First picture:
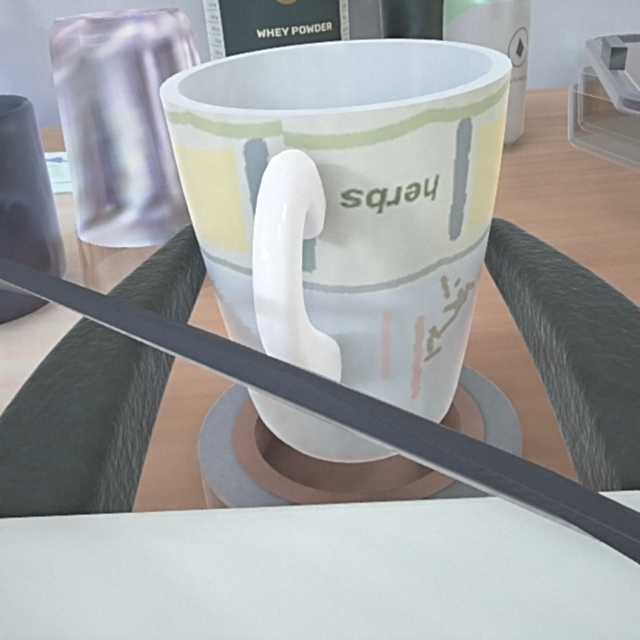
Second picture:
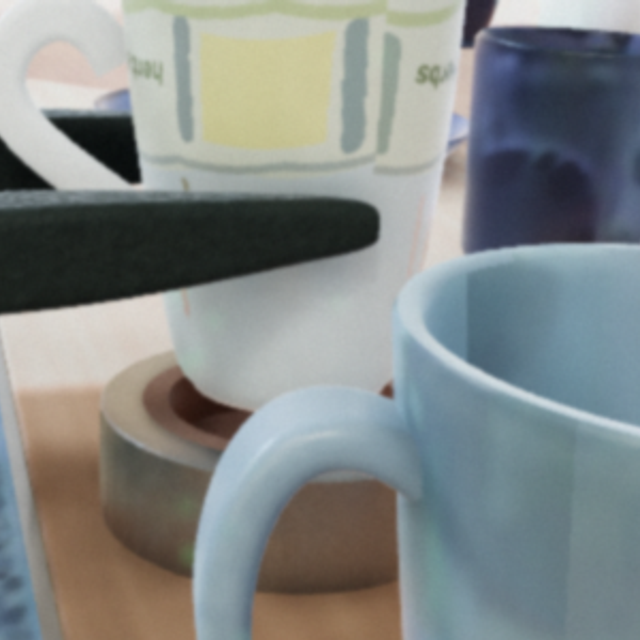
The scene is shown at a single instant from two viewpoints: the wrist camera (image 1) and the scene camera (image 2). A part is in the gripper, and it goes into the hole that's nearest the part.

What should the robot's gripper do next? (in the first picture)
Swing the part's top 3 deg further from the camera, pivoting on its bottom. Then guide it straight in.
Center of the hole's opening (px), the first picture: (356, 421)
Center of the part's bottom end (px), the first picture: (354, 405)
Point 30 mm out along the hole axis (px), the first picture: (351, 327)
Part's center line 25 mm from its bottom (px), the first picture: (349, 327)
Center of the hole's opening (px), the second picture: (288, 400)
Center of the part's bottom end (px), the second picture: (289, 377)
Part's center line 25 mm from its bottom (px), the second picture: (290, 274)
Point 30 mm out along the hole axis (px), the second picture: (296, 278)
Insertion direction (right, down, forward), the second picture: [-0.06, 0.91, 0.41]
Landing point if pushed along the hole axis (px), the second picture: (287, 400)
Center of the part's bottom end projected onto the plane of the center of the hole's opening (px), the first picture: (355, 422)
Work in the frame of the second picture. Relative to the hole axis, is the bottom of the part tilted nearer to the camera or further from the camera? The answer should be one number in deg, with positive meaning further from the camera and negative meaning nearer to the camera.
0
